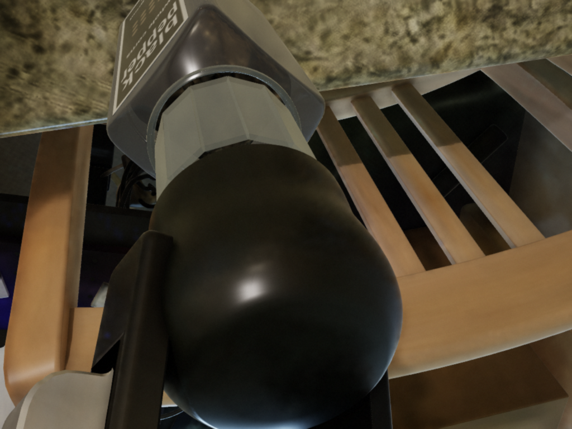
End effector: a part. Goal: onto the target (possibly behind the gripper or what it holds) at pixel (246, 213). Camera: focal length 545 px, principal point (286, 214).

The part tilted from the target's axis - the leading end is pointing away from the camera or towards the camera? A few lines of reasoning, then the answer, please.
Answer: If it were straight, the part would be seen about 36° from end-on
It's seen about 39° from end-on
Its rear end leans 39 - 36 = 3° away from the camera, so its leading end points towards the camera
Answer: Towards

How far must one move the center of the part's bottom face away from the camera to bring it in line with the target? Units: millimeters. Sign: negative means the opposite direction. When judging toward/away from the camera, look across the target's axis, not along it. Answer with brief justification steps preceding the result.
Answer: Leading end at (250, 231), target at (246, 213)
Gap along the axis ≈ 3.5 mm
Pushed straight on, it lands at (248, 223)
Its miss has a component of 10.3 px away from the camera
Scale that way ≈ 3.46 px/mm
Offset = 10.3 / 3.46 = 3.0 mm
Answer: -3.0
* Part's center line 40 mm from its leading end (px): (289, 370)
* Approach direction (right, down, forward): [-0.21, -0.55, 0.81]
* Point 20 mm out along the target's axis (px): (261, 266)
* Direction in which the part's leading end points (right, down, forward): [-0.22, -0.59, 0.78]
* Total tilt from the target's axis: 3°
